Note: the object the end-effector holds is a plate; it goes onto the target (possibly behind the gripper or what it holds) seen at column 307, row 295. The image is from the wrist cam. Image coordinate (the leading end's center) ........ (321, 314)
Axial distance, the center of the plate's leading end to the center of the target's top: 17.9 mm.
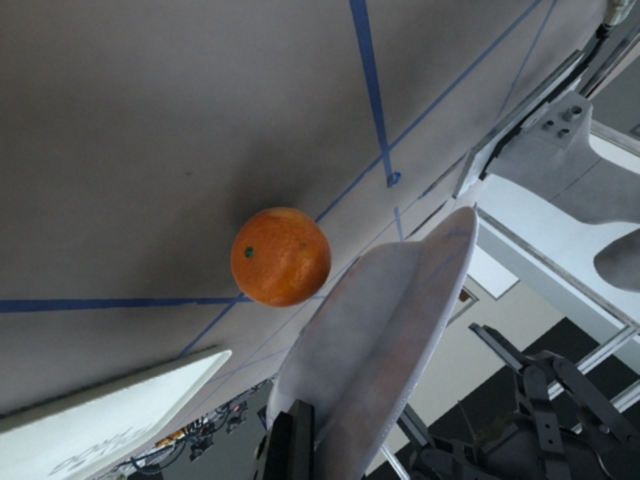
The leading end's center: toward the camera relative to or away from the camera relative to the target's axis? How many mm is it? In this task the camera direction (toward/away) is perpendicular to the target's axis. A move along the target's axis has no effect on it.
Can't tell exactly from this view: probably between 2.0 mm toward and 10.0 mm away. I'd look again from closer, or from another side.

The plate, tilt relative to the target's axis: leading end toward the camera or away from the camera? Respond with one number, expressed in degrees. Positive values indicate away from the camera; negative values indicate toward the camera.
-5

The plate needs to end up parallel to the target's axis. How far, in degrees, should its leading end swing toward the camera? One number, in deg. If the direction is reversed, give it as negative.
-5

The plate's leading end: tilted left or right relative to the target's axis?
Left
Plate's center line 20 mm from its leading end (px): (344, 332)
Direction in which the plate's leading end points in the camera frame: [-0.81, -0.54, 0.24]
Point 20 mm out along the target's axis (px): (323, 317)
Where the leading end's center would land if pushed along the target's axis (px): (306, 295)
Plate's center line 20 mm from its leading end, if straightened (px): (339, 338)
